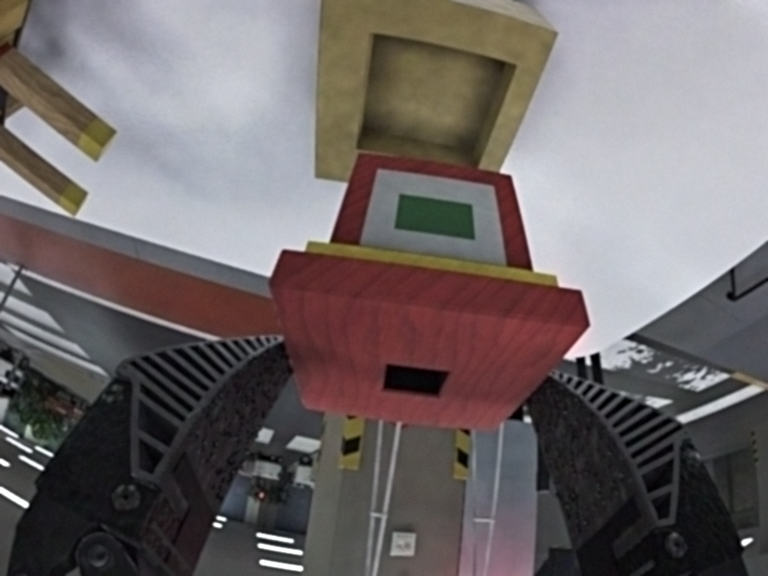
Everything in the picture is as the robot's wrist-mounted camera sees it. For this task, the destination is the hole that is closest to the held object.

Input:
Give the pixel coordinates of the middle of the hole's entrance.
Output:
(430, 107)
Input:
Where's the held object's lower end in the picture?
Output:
(425, 220)
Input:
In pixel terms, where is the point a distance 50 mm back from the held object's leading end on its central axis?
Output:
(418, 328)
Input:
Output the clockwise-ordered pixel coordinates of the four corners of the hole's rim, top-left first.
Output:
(369, 32), (517, 64), (476, 172), (355, 149)
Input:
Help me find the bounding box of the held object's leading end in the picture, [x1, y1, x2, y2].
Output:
[355, 151, 512, 275]
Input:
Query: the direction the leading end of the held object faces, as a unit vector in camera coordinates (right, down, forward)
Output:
[0.12, -0.77, 0.63]
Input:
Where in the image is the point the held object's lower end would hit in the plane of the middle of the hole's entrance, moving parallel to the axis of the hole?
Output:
(428, 164)
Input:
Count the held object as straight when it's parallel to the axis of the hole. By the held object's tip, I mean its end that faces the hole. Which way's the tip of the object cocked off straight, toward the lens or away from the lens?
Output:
Away
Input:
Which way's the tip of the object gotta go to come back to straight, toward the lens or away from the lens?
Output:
Toward
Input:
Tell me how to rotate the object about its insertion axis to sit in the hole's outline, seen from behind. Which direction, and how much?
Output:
Clockwise, 4.5 degrees
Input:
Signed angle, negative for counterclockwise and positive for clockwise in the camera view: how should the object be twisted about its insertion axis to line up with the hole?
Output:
4.5°
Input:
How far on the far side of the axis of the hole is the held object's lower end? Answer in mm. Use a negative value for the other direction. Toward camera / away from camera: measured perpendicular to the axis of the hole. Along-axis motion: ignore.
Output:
29
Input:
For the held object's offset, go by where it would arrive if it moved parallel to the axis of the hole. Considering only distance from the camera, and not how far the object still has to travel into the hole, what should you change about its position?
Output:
Move it closer to the camera
